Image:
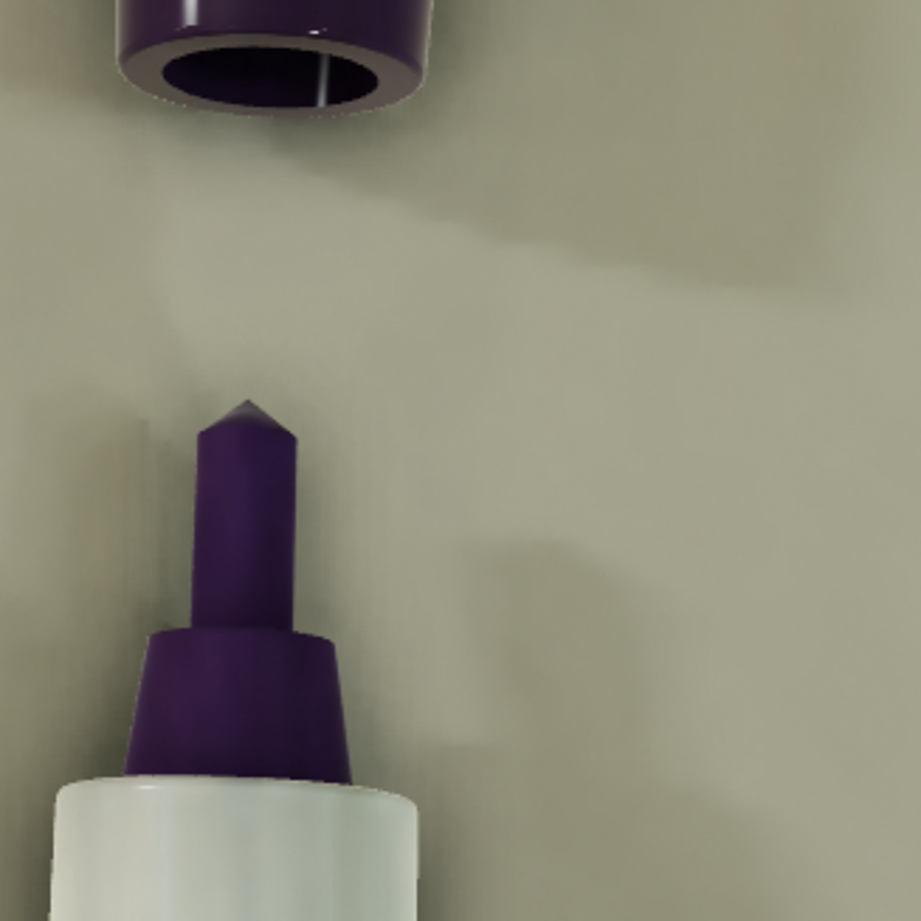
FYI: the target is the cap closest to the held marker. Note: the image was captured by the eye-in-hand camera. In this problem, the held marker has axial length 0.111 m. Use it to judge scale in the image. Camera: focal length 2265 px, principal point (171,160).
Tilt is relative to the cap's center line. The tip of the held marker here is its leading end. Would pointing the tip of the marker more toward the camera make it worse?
No
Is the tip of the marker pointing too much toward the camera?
No
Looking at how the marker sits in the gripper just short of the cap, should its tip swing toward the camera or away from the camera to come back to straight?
Its tip should swing 7° toward the camera.
